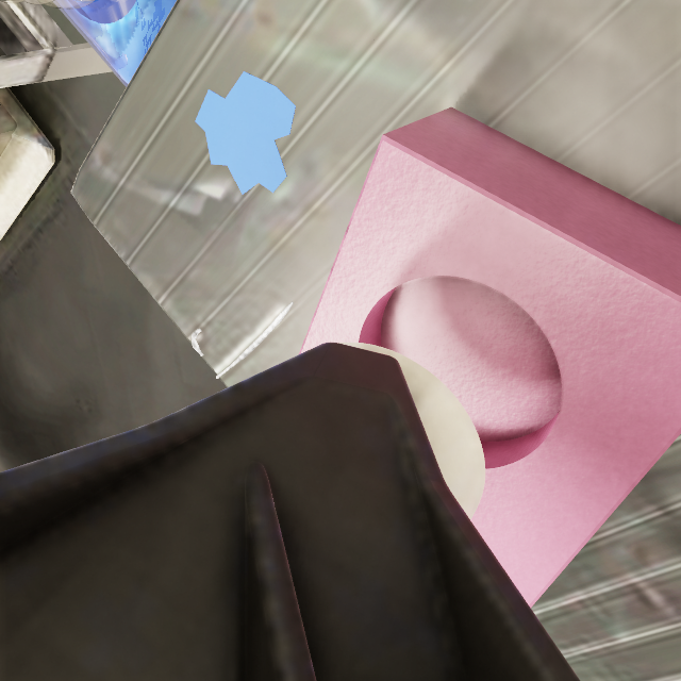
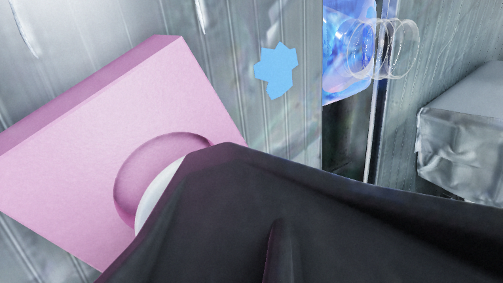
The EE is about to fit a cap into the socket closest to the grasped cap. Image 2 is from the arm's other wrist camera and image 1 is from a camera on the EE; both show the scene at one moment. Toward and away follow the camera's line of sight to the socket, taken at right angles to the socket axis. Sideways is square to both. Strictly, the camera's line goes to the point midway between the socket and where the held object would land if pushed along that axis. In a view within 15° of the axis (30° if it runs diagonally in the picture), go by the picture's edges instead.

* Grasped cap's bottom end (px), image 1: (373,446)
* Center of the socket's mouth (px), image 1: (452,377)
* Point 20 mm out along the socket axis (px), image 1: (413,426)
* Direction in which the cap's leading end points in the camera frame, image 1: [0.46, -0.41, 0.79]
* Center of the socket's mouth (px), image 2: (175,185)
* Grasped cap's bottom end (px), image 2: (207,210)
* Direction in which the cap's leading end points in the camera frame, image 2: [-0.51, -0.33, 0.79]
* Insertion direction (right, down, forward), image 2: [-0.53, -0.32, 0.79]
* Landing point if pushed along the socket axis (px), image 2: (178,173)
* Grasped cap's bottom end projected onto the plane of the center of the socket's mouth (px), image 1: (430,379)
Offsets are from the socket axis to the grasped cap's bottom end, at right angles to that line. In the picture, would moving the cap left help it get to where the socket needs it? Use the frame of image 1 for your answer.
No
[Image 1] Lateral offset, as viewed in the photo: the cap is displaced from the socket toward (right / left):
Left
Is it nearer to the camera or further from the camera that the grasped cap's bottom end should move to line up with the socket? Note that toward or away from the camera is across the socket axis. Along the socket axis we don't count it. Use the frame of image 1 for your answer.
Nearer
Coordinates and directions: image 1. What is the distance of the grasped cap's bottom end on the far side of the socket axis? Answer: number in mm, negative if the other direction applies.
4.0
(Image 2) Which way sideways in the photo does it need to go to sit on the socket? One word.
left
